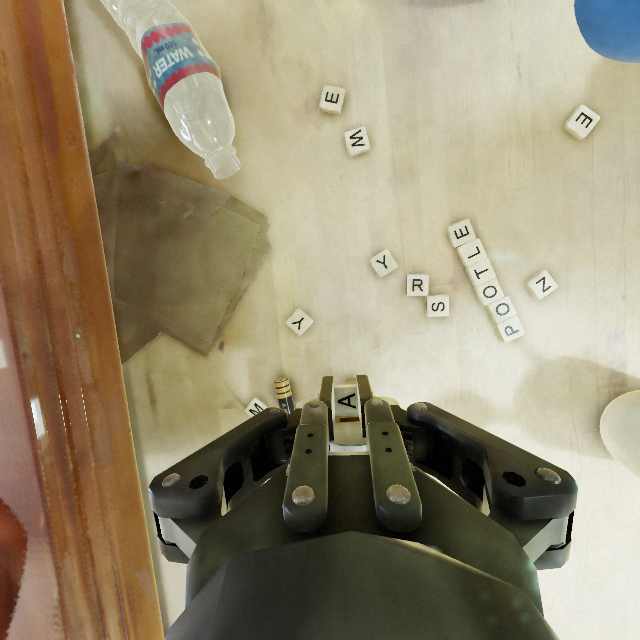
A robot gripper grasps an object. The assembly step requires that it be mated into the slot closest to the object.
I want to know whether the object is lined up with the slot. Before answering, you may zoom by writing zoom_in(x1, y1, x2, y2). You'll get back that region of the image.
zoom_in(290, 350, 390, 450)
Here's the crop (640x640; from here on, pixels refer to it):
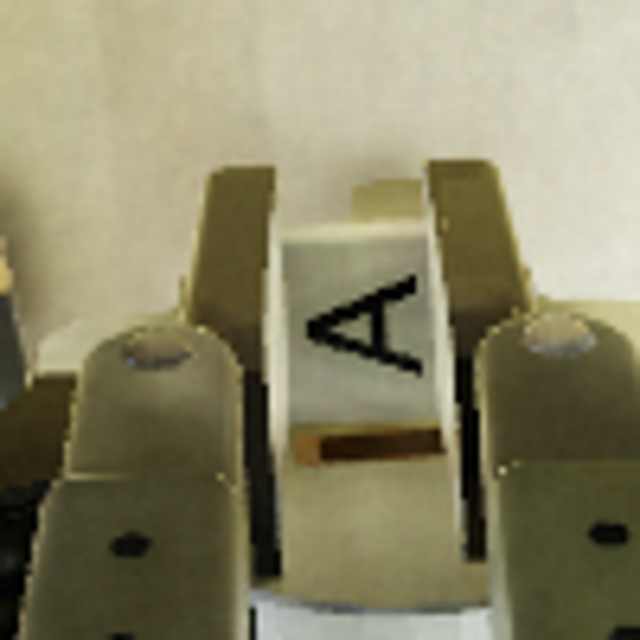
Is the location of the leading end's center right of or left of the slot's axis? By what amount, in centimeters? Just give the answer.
0.5 cm left
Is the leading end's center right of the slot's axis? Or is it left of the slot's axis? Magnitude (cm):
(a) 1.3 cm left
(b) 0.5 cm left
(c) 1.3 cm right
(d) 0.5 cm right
b
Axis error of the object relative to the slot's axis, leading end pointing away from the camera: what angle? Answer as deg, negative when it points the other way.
+1
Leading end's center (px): [363, 415]
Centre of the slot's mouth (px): [419, 442]
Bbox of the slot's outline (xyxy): [318, 423, 523, 463]
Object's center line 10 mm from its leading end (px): [358, 318]
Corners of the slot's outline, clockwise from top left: [318, 437], [517, 423], [523, 448], [318, 463]
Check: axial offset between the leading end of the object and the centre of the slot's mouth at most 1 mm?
No
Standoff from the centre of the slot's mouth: 0.3 cm
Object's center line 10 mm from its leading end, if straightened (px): [352, 318]
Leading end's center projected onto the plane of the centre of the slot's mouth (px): [366, 448]
